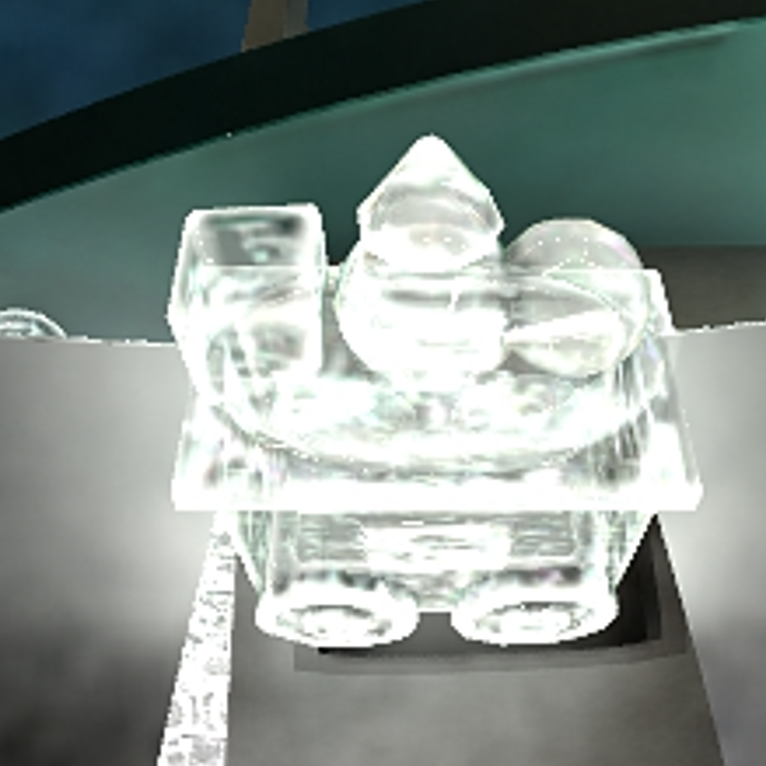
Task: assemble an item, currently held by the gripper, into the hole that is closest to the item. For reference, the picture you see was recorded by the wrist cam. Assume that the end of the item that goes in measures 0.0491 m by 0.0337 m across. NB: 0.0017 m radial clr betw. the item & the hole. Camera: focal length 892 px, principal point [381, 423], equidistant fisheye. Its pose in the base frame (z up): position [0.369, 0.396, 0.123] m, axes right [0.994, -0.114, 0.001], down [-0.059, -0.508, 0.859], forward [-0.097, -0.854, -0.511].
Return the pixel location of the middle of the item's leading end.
[435, 545]
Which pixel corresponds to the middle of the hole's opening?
[485, 541]
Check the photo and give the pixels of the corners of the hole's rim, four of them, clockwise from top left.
[322, 445], [633, 431], [664, 644], [317, 660]
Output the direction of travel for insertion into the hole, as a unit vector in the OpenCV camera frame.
[0.08, 0.51, 0.86]
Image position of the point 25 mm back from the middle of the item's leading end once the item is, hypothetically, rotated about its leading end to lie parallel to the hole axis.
[430, 469]
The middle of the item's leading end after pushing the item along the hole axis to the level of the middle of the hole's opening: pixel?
[435, 555]
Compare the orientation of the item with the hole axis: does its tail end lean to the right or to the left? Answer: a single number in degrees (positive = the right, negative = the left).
0
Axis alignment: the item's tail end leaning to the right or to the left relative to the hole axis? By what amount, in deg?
0 degrees
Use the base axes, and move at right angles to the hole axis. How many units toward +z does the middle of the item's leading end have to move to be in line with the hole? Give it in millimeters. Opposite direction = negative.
-2.0
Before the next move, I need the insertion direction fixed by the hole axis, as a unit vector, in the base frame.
[-0.04, -1.00, 0.00]
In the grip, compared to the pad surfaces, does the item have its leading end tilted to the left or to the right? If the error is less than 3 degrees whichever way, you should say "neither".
neither
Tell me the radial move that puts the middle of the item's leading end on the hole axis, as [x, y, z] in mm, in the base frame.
[8.0, -0.3, -2.0]
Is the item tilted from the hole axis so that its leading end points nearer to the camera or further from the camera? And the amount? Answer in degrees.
Nearer, 1 degree
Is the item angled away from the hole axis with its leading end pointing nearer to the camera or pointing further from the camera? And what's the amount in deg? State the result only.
Nearer, 1 degree
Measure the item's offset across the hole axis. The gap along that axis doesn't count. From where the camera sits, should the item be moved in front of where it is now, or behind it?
behind
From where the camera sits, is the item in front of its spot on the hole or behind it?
in front
